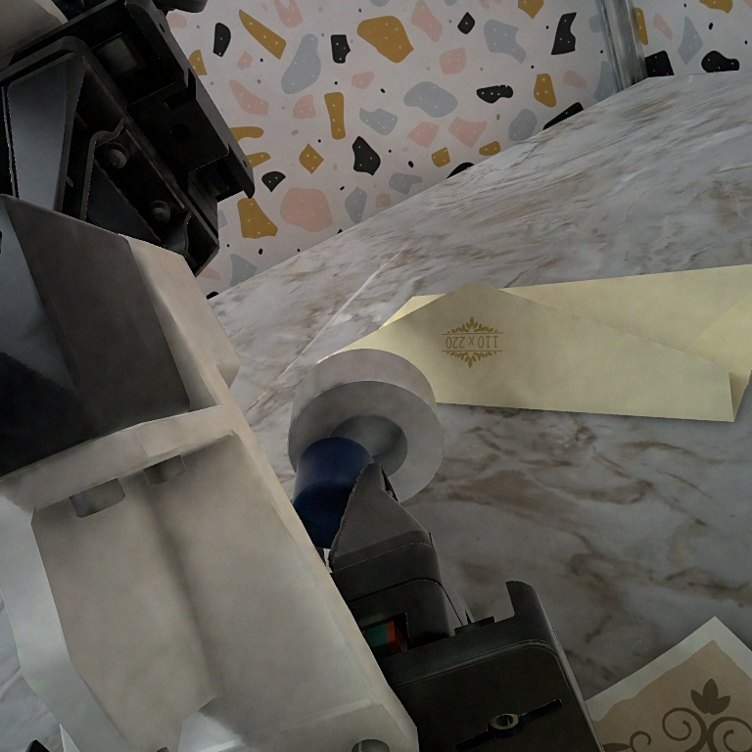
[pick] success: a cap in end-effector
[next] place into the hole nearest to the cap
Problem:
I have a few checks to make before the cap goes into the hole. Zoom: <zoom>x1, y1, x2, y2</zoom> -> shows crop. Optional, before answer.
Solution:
<zoom>220, 330, 480, 590</zoom>
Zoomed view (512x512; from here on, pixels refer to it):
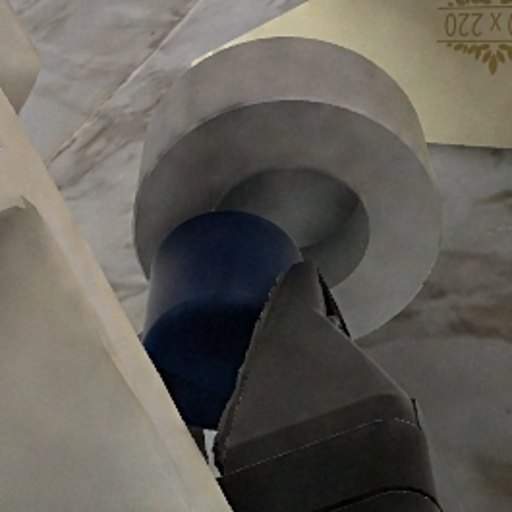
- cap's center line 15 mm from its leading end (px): (225, 328)
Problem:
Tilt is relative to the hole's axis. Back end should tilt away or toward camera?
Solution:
away
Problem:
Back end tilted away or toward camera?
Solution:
toward
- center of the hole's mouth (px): (288, 234)
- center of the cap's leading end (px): (228, 274)
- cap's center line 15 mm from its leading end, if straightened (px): (226, 330)
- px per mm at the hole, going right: 5.9
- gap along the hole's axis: 0.9 mm
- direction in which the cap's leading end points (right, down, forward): [-0.04, -0.44, 0.90]
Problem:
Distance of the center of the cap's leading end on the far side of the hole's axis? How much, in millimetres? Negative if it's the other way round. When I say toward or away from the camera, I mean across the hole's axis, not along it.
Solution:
7.3
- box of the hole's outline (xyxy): [207, 165, 369, 299]
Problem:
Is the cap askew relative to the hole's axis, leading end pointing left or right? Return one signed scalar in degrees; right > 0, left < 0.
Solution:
1
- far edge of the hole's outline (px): (288, 299)
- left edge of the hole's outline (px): (206, 236)
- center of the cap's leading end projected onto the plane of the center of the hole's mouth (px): (228, 270)
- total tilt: 2 deg
